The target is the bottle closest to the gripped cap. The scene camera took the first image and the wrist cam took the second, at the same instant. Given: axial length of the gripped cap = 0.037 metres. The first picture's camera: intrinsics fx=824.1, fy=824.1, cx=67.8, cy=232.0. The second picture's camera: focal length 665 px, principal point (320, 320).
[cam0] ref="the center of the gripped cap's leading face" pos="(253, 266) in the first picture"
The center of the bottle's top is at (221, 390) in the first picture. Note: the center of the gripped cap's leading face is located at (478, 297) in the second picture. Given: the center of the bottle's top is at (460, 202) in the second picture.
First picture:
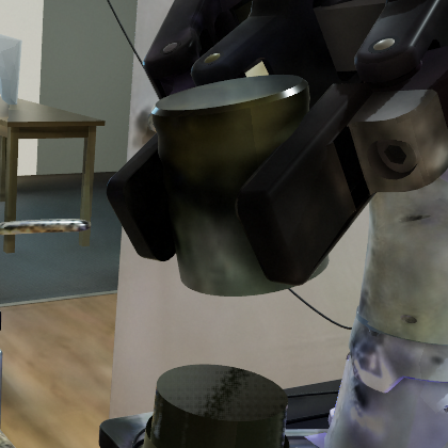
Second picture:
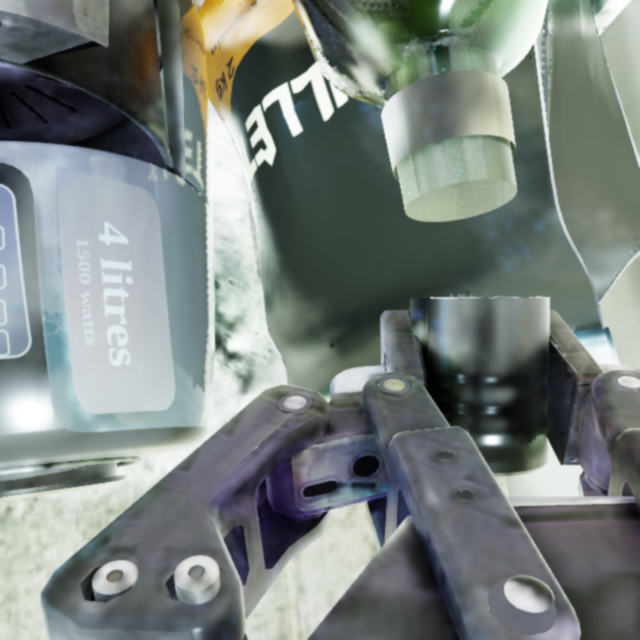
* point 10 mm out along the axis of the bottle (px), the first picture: (226, 346)
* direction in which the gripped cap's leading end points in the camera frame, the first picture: [0.20, 0.93, 0.29]
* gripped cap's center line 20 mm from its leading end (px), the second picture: (478, 384)
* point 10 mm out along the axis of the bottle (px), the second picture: (467, 240)
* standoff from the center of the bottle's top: 25.9 mm
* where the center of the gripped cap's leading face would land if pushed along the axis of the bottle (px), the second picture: (460, 191)
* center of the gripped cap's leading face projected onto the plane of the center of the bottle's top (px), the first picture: (240, 379)
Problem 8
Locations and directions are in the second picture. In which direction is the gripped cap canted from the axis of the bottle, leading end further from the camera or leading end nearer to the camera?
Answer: nearer
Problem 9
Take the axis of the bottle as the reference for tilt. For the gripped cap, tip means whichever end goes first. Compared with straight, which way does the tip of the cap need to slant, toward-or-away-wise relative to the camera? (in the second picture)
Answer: Away from the camera
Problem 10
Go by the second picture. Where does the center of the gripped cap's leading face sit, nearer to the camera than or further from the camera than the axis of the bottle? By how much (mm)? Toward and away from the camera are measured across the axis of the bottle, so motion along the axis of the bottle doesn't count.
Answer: 8.0 mm nearer
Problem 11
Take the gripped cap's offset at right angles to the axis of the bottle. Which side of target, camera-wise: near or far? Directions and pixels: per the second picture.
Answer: Near.
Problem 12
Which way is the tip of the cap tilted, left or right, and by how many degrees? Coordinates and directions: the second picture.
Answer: Right, 9.5 degrees
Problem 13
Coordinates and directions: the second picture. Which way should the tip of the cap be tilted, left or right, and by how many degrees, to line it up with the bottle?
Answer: Left, 9.5 degrees
